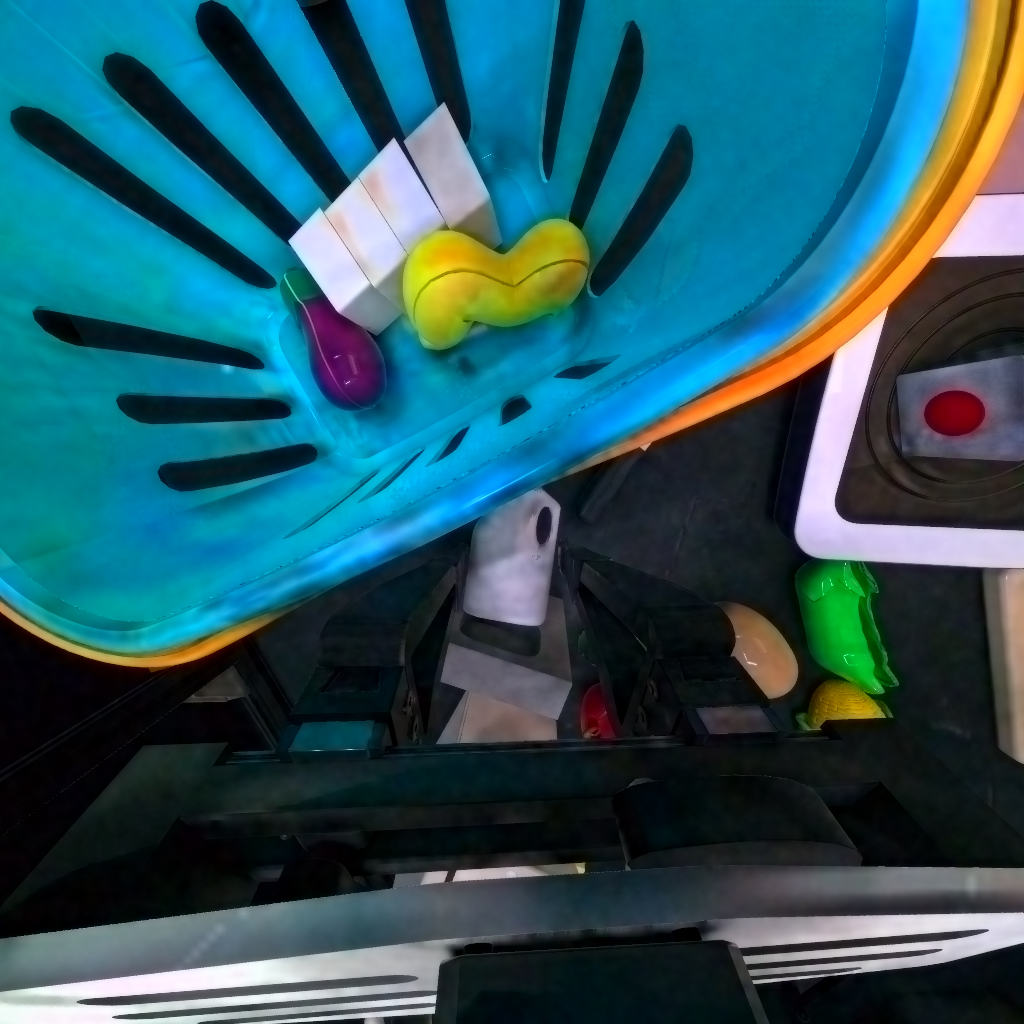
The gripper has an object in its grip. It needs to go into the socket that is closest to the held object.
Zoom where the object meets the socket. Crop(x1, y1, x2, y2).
crop(400, 400, 660, 660)
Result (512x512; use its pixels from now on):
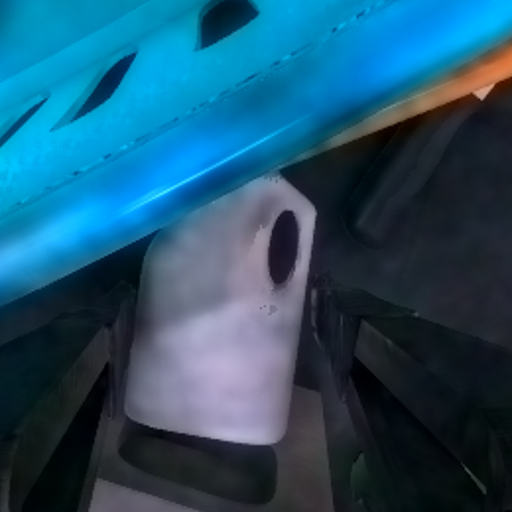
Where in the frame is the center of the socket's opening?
(199, 449)
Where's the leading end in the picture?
(205, 417)
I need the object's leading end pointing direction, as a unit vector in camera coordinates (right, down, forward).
[-0.13, 0.99, 0.04]
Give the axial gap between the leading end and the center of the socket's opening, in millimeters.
12.6
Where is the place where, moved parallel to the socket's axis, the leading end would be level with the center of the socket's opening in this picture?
(193, 457)
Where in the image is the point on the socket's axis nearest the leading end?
(212, 410)
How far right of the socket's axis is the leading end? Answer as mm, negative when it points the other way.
-1.1
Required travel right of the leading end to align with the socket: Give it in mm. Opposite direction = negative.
1.1
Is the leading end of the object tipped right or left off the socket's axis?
right
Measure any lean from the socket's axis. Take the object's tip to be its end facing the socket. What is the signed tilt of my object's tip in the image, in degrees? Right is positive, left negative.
10°
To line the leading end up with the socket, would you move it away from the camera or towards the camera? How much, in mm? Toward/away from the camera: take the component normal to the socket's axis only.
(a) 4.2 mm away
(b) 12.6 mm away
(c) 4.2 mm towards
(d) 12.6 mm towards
a
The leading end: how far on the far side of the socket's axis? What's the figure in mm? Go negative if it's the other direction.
-4.2
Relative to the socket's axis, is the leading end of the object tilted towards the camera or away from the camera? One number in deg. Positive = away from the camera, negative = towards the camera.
-12
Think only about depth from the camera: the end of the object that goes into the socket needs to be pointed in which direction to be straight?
Away from the camera
